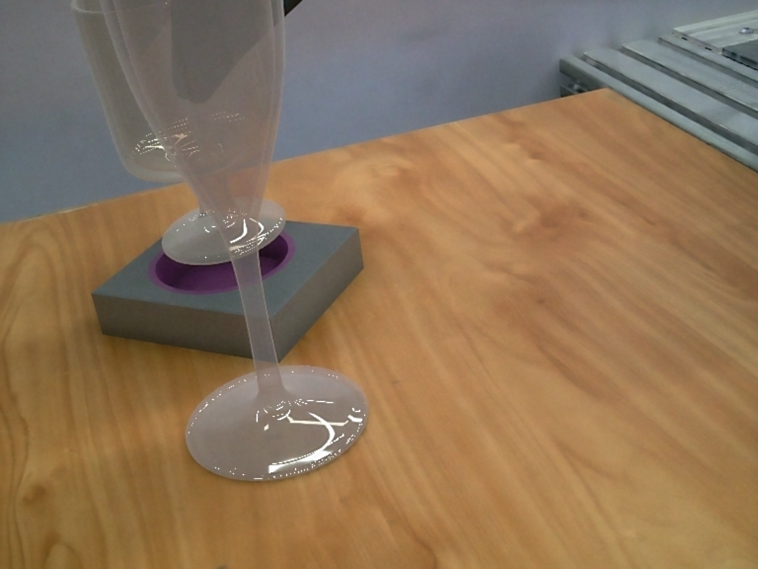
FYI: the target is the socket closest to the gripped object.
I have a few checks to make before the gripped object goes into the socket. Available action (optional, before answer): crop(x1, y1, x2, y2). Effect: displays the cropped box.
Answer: crop(50, 110, 350, 410)
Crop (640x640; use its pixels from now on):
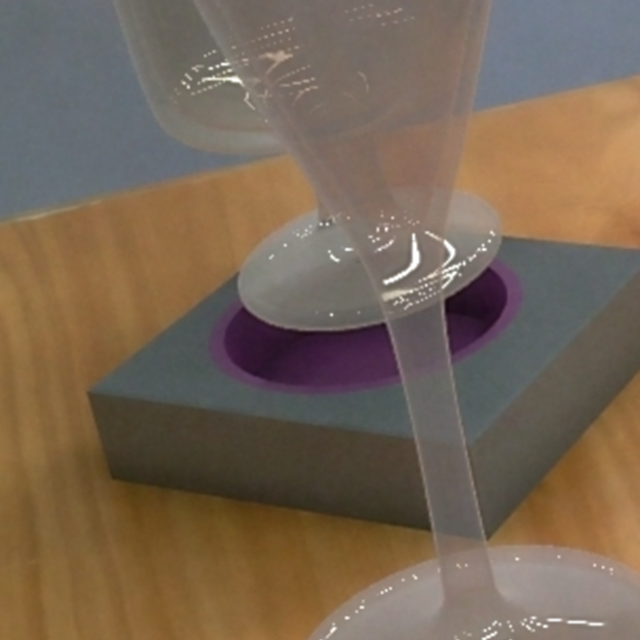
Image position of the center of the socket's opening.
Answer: [366, 314]
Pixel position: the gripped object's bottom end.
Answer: [373, 265]
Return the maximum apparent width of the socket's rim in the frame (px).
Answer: 288 px
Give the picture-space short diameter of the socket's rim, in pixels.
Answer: 125 px
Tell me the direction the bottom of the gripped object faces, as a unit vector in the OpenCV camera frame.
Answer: [0.18, 0.84, 0.51]
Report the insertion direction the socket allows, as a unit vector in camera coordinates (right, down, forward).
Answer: [0.11, 0.87, 0.48]
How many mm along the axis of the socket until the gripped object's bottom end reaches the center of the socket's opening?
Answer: 11.6 mm
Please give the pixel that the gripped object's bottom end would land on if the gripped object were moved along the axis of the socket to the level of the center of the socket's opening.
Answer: [383, 313]
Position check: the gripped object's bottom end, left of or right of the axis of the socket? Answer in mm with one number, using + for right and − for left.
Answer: 3.6
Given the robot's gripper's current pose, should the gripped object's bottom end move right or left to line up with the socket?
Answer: left
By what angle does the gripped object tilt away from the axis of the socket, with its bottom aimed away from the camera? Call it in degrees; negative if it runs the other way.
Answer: 1
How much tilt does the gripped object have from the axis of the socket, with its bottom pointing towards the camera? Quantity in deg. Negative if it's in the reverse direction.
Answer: -1
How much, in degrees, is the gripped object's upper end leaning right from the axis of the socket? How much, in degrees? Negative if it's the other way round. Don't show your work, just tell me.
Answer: -4
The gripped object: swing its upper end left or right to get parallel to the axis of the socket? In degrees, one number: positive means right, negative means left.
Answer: 4
